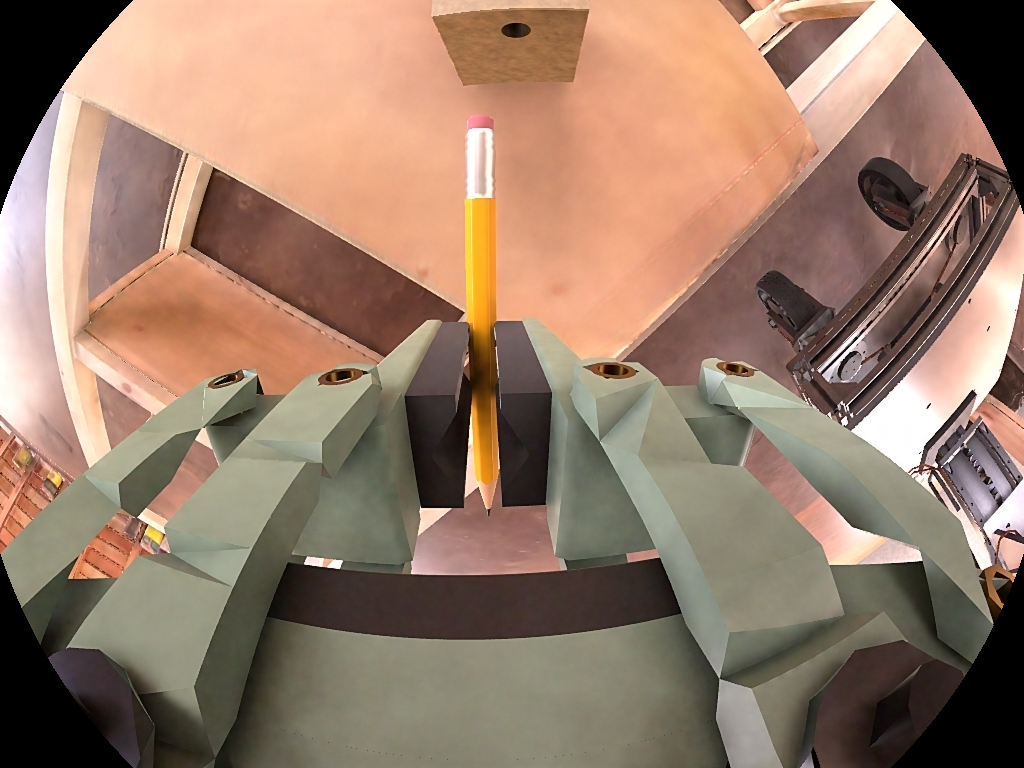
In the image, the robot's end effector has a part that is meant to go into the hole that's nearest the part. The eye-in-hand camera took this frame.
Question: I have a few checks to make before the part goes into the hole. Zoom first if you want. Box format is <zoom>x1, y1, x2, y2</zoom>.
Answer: <zoom>360, 0, 640, 280</zoom>
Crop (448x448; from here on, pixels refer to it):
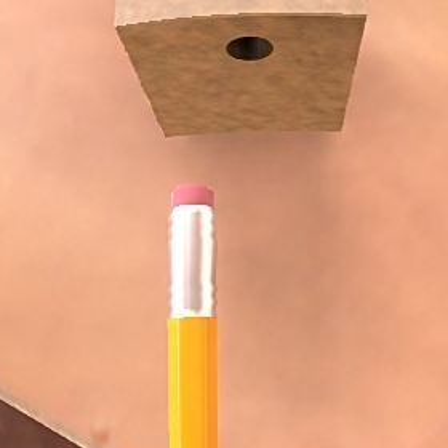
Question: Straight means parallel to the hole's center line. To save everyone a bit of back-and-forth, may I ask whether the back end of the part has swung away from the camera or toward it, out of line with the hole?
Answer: Away
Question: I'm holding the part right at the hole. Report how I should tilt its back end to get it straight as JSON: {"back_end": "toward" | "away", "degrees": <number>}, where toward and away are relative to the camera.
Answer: {"back_end": "toward", "degrees": 6}
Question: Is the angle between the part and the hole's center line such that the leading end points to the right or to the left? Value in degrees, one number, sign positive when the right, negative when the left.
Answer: 1
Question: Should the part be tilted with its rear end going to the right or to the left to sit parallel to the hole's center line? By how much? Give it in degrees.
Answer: right, 1°
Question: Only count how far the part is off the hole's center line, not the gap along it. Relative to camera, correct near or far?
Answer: Far
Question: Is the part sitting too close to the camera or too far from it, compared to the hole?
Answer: Too close
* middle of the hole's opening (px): (249, 48)
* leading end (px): (193, 187)
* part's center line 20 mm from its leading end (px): (192, 306)
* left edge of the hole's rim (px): (225, 49)
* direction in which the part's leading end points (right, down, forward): [0.00, -0.91, -0.41]
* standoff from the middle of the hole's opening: 33 mm
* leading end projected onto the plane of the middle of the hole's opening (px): (193, 32)
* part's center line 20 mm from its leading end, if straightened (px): (194, 304)
